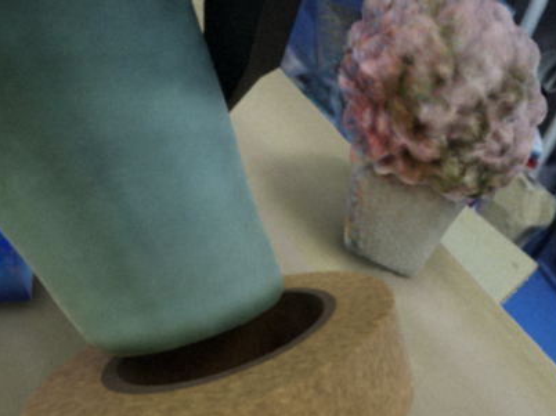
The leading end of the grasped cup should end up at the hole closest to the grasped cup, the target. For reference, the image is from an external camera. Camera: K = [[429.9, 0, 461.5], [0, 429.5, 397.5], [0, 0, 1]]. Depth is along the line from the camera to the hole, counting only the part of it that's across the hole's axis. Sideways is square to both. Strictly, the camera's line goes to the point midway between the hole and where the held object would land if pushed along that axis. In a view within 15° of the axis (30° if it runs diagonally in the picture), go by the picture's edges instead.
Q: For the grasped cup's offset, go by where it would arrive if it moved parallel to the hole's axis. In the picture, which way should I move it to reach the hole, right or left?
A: right
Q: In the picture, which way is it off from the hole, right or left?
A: left
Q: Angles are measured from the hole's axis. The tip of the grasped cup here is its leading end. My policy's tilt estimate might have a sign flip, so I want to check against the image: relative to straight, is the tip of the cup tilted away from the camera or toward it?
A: The tip is tilted toward the camera.
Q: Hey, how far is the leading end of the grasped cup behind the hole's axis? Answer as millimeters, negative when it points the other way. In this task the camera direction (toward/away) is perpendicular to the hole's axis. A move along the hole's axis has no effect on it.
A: 15.7
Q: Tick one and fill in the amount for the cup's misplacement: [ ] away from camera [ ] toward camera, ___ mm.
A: Away from camera, 15.7 mm
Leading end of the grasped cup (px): (200, 318)
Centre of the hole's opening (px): (227, 330)
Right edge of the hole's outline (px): (320, 297)
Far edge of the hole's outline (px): (213, 307)
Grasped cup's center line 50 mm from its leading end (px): (120, 170)
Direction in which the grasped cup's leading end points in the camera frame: [0.18, 0.83, 0.52]
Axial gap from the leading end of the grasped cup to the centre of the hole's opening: 2.7 mm
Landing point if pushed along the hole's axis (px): (204, 325)
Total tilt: 3°
